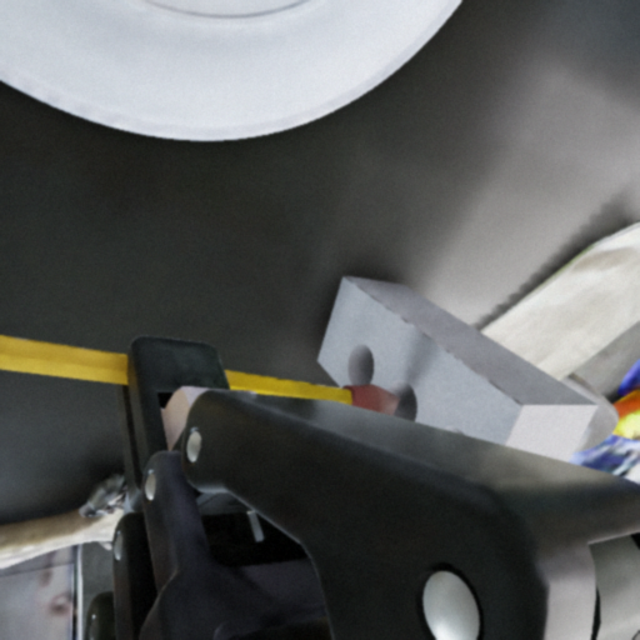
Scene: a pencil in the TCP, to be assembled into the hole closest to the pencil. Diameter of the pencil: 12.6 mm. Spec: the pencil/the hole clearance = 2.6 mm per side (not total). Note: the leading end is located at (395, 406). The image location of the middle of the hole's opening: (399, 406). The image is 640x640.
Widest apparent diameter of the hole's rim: 53 px
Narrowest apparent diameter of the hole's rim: 33 px
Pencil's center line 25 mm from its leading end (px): (336, 398)
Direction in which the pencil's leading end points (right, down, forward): [0.82, 0.20, 0.54]
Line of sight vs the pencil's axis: 47°
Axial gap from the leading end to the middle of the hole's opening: 2.4 mm
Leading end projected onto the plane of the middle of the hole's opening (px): (400, 406)

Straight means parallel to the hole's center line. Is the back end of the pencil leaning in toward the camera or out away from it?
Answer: toward

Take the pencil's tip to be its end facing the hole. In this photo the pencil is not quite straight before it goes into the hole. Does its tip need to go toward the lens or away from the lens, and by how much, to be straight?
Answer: Toward the lens, 5°

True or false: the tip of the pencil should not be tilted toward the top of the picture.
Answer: False
